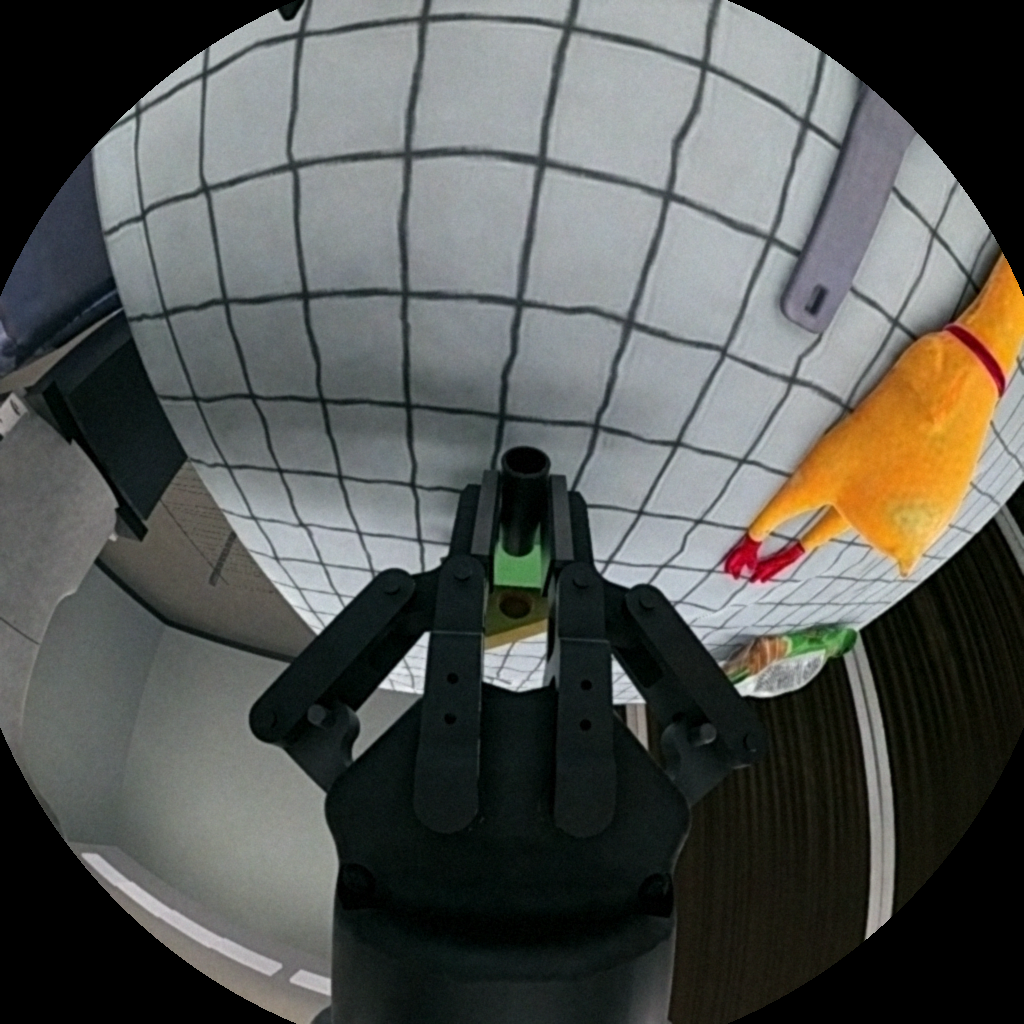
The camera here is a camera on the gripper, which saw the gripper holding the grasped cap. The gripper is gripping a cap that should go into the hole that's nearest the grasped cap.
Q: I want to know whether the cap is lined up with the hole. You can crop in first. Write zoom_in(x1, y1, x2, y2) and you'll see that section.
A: zoom_in(430, 470, 640, 680)
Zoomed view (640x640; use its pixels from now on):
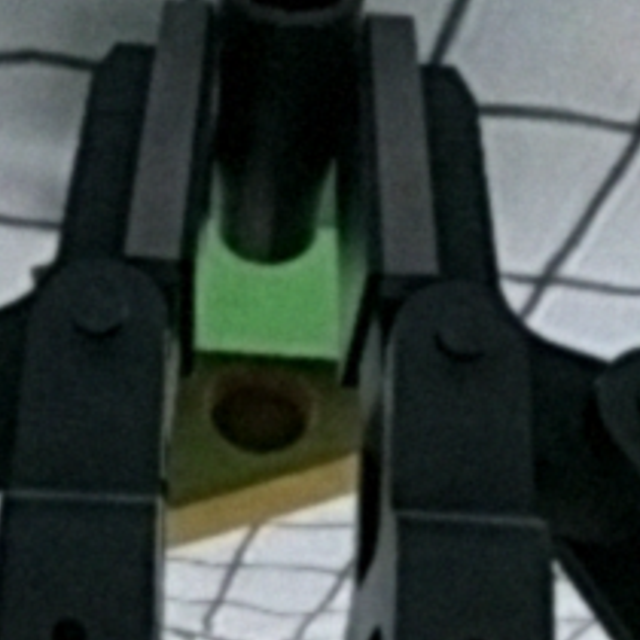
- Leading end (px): [266, 225]
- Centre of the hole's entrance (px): [260, 405]
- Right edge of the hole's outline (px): [312, 412]
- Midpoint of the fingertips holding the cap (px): [281, 105]
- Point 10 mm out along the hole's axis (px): [264, 377]
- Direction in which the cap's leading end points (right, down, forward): [-0.05, 0.67, 0.74]
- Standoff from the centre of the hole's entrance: 45.0 mm
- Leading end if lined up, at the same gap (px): [283, 252]
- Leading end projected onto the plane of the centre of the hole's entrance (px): [247, 382]

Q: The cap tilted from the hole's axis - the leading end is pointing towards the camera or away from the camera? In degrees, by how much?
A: Towards, 2°

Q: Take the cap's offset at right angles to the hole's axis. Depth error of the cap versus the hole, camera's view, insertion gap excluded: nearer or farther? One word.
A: farther

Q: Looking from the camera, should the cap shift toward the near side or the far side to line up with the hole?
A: Near side
